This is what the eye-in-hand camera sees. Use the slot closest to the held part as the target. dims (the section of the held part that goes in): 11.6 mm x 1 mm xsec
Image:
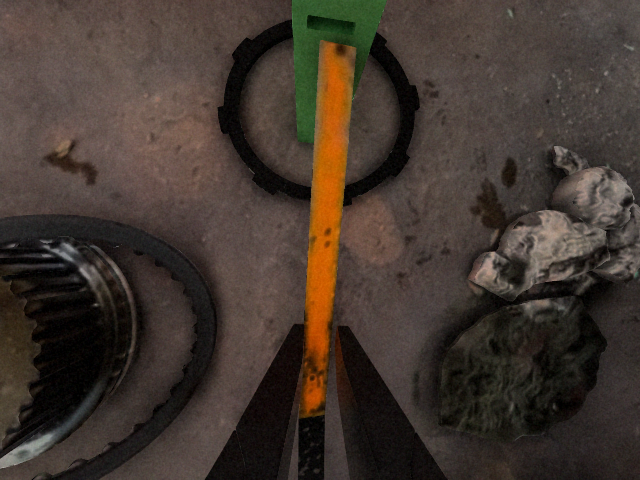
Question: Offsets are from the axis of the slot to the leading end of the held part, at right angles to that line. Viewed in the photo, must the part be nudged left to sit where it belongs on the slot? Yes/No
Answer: Yes
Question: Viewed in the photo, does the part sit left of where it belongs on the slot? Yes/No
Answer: No
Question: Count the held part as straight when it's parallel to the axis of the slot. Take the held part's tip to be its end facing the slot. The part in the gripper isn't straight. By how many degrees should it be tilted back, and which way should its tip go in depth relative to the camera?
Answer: 13°, tip away from the camera
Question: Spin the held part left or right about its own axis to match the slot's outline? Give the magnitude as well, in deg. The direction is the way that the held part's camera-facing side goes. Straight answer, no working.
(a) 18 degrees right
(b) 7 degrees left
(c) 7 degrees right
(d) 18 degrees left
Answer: b
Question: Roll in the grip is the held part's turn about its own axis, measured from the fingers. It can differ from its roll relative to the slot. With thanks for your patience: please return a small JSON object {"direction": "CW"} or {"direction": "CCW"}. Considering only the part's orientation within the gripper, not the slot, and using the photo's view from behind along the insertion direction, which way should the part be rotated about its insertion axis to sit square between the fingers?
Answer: {"direction": "CCW"}
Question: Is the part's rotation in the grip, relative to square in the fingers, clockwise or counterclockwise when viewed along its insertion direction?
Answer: Clockwise
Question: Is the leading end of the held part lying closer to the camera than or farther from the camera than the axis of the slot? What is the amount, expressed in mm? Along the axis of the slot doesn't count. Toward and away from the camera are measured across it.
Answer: Farther, 3 mm
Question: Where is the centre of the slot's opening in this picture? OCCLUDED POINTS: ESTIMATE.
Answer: (331, 25)
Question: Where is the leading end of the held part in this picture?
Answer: (338, 44)
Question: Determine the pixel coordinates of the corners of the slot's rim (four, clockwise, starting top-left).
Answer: (307, 14), (356, 22), (353, 35), (306, 28)
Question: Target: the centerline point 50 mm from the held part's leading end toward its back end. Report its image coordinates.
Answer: (327, 210)
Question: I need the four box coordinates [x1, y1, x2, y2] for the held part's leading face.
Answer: [319, 38, 356, 49]
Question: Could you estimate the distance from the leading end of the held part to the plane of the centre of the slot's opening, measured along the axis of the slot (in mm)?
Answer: 3 mm
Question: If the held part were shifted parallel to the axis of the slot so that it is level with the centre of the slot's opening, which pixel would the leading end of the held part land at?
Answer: (339, 35)
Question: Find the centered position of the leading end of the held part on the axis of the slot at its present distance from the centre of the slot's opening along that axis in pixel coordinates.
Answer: (330, 34)
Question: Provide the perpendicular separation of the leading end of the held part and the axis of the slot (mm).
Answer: 4 mm
